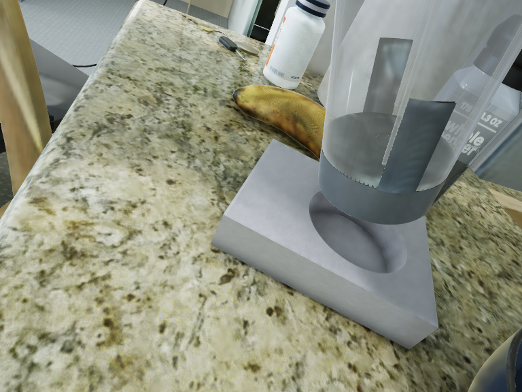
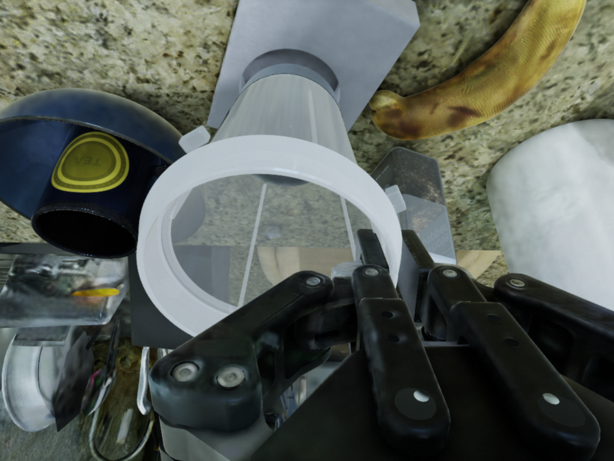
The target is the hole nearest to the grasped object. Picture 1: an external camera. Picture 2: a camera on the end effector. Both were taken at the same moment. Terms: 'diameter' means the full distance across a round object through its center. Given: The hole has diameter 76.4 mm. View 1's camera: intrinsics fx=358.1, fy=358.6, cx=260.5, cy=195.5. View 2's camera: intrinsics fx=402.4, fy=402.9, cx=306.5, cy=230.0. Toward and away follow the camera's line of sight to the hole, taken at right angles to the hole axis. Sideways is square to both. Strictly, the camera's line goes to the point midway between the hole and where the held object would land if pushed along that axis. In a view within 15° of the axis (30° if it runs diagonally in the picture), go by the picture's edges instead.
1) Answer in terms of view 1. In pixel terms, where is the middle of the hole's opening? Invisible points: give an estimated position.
(358, 227)
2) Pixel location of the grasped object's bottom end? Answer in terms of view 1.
(373, 186)
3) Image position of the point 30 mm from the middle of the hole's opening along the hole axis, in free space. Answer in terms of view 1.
(382, 196)
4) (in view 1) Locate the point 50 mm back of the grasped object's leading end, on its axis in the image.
(395, 114)
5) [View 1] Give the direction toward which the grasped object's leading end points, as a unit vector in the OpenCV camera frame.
[-0.04, 0.75, 0.66]
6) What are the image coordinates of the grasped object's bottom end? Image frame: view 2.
(288, 116)
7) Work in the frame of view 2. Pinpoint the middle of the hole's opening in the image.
(289, 95)
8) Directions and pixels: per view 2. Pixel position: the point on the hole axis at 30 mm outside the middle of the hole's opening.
(287, 122)
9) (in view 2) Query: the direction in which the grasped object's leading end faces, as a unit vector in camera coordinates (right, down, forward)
[0.01, -0.62, 0.79]
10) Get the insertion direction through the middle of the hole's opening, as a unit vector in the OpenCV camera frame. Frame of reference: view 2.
[0.03, -0.84, 0.54]
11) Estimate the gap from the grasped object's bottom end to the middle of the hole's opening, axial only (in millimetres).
35.0 mm
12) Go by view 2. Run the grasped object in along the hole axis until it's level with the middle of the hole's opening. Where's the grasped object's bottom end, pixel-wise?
(291, 83)
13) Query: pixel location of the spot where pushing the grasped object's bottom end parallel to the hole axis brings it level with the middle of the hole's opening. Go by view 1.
(345, 222)
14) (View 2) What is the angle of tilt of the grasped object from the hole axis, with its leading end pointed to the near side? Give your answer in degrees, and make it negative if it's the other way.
-19
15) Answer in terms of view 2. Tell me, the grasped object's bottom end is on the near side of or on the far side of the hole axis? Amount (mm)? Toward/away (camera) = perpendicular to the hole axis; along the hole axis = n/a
near side, 10.2 mm
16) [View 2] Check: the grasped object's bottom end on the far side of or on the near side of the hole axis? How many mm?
near side, 10.2 mm
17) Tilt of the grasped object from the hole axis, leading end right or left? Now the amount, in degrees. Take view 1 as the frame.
right, 15°
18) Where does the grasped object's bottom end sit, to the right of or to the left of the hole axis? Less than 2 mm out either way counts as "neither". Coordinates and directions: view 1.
left
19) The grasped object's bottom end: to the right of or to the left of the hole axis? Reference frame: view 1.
left
